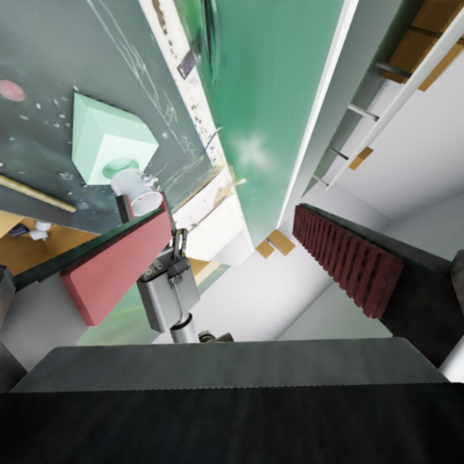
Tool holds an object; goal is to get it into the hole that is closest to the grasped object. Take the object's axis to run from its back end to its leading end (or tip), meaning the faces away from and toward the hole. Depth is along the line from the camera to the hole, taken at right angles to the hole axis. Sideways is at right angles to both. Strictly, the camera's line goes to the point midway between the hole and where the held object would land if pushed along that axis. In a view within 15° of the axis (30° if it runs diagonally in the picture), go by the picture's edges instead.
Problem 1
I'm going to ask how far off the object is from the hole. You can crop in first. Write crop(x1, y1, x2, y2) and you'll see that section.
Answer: crop(80, 140, 180, 240)
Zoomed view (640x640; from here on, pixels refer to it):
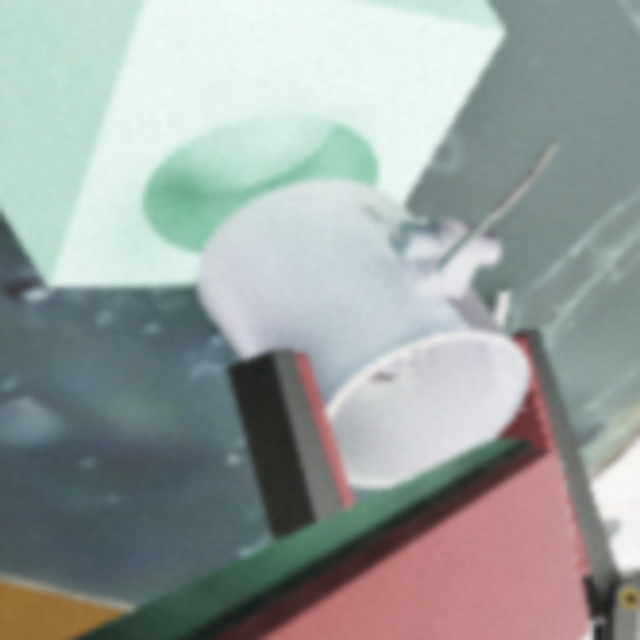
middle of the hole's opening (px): (268, 190)
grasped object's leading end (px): (314, 264)
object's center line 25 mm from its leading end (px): (366, 331)
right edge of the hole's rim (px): (375, 154)
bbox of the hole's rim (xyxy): [143, 114, 378, 258]
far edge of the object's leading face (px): (353, 324)
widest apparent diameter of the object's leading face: 226 px
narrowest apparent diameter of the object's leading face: 155 px
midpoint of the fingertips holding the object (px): (395, 342)
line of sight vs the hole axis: 56.0 degrees
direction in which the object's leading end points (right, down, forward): [-0.65, -0.75, 0.14]
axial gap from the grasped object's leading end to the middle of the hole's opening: 23 mm
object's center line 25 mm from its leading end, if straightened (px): (363, 343)
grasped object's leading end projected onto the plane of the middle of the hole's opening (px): (268, 191)
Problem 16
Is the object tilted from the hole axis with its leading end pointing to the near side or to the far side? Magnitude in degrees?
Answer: far side, 10.1 degrees
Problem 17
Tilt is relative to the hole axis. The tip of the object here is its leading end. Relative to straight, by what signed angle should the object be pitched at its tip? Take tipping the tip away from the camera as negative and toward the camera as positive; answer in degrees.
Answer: +10.1°
